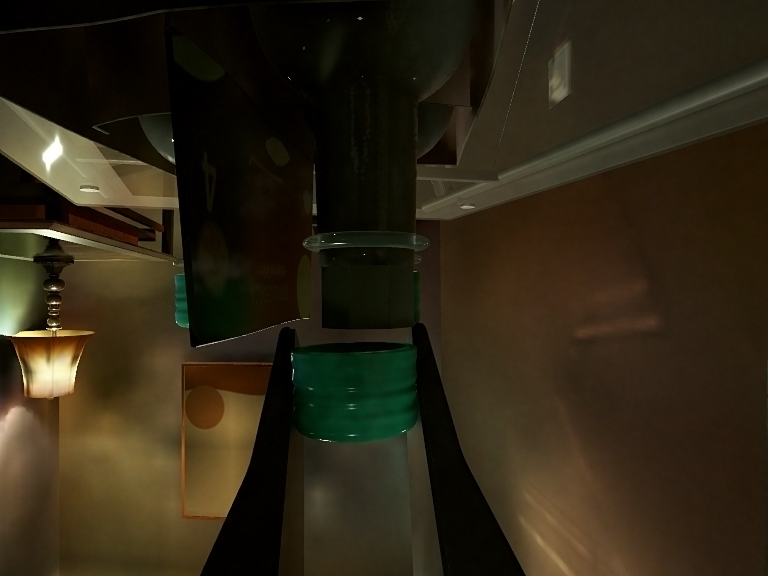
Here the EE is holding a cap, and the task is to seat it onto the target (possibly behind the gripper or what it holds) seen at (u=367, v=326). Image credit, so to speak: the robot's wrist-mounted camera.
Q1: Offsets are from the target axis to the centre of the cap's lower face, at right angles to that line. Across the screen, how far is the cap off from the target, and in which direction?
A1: 3 mm to the left
